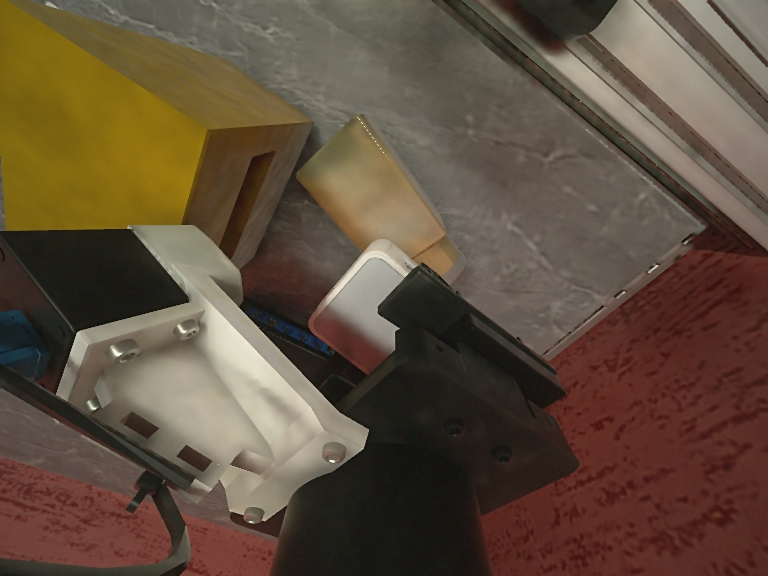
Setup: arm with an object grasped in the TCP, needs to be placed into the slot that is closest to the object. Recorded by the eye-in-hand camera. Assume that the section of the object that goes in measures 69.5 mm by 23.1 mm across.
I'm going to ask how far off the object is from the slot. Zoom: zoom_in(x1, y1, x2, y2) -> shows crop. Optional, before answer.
zoom_in(170, 70, 450, 350)
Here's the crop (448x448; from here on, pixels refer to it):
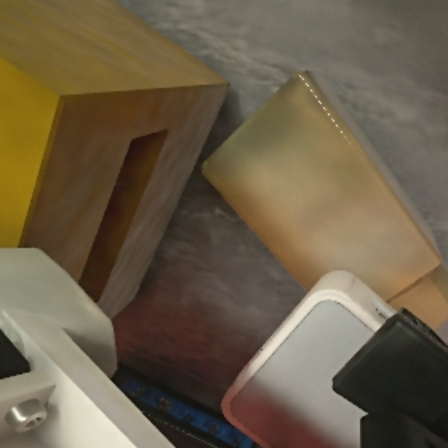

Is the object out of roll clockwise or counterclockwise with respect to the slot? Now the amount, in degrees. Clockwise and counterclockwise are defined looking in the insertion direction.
2° clockwise

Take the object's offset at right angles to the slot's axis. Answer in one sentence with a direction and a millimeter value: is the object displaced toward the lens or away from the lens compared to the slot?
It is displaced 4 mm away from the lens.

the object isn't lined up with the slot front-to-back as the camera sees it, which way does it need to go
forward, toward the camera

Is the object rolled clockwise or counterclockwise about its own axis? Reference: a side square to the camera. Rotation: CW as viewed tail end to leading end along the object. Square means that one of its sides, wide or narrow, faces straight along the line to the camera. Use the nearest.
counterclockwise

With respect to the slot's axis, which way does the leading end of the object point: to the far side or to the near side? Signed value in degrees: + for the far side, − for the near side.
2

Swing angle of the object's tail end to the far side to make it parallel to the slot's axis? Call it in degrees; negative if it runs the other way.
2

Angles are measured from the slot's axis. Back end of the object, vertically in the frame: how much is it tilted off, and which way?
8°, down

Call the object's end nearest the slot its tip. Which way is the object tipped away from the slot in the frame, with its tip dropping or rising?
rising

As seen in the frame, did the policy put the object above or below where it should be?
Below

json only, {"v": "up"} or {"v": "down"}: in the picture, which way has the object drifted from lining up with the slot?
{"v": "down"}
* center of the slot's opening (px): (113, 234)
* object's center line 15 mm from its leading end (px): (304, 362)
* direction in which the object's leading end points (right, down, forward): [-0.76, -0.62, -0.18]
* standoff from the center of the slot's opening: 61 mm
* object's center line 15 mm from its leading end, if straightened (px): (307, 357)
